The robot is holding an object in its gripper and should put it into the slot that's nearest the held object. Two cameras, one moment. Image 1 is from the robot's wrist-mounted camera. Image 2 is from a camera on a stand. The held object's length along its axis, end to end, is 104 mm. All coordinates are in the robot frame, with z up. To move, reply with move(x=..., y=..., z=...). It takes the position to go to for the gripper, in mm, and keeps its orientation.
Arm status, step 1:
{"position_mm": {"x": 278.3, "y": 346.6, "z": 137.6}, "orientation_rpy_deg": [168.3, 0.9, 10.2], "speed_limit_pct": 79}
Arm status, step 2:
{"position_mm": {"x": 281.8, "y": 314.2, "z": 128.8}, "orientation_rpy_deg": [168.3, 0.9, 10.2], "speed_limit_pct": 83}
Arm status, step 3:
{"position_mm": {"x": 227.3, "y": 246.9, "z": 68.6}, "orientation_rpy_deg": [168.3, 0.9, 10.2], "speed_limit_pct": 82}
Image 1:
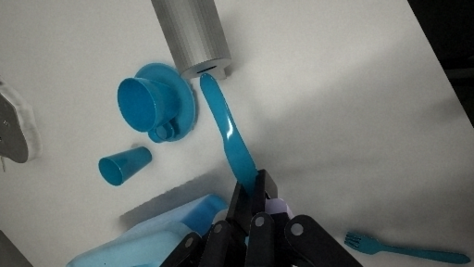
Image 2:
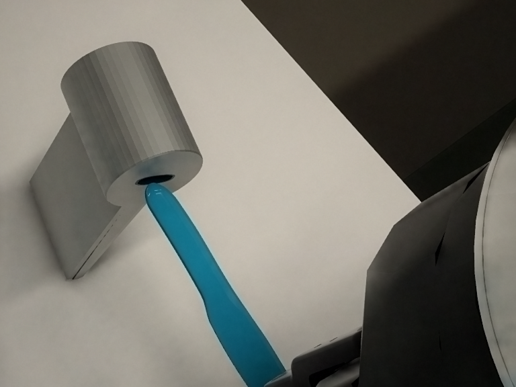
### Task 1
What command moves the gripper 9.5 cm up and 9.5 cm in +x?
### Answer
move(x=322.3, y=246.9, z=163.6)
